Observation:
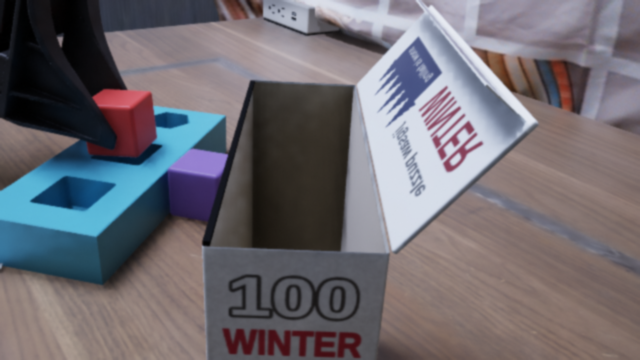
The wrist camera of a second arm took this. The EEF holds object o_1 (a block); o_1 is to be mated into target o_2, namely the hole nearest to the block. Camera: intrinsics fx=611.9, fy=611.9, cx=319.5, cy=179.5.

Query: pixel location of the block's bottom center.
(124, 147)
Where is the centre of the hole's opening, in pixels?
(127, 151)
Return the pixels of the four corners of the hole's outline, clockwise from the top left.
(89, 158), (117, 138), (163, 145), (139, 165)
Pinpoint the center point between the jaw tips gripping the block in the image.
(128, 132)
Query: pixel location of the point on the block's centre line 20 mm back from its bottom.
(120, 123)
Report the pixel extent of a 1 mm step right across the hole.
1.3
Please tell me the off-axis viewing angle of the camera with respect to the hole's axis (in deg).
66 degrees
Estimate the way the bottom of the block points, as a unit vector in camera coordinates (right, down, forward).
[0.00, 0.90, 0.43]
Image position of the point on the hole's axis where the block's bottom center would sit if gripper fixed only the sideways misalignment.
(127, 147)
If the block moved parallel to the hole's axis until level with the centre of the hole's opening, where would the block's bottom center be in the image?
(124, 151)
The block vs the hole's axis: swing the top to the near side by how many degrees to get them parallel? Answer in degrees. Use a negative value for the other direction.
2
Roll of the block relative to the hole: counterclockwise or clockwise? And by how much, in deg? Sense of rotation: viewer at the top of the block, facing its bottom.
Counterclockwise, 5 degrees
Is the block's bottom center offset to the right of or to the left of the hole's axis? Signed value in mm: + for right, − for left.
-2.3
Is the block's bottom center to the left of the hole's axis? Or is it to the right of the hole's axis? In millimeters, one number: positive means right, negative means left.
-2.3
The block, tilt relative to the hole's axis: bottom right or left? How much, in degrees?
Right, 2 degrees
